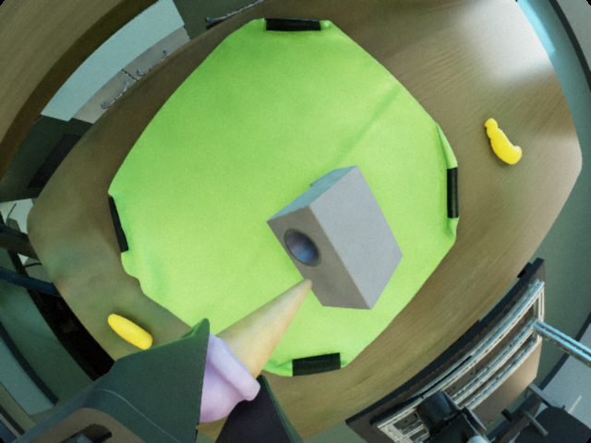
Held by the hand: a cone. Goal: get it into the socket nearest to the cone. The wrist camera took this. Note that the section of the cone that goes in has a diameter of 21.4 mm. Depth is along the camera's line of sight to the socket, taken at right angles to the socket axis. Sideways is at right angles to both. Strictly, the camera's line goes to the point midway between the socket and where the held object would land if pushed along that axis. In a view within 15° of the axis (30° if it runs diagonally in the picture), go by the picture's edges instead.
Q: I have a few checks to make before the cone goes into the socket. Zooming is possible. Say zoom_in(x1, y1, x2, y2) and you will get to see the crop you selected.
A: zoom_in(200, 220, 390, 410)
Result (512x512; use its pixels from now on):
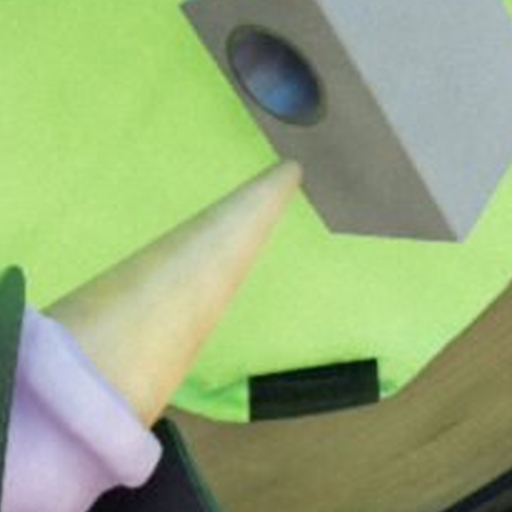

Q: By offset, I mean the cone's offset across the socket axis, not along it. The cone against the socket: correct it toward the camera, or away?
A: toward the camera

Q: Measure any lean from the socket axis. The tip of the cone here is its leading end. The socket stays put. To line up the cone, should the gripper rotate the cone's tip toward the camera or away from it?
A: Rotate the tip 6° away from the camera.

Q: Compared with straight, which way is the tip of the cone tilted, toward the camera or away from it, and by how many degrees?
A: Toward the camera, 6°
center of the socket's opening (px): [274, 77]
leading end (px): [296, 163]
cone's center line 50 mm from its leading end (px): [114, 346]
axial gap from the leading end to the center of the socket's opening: 9 mm
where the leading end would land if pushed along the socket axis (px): [322, 134]
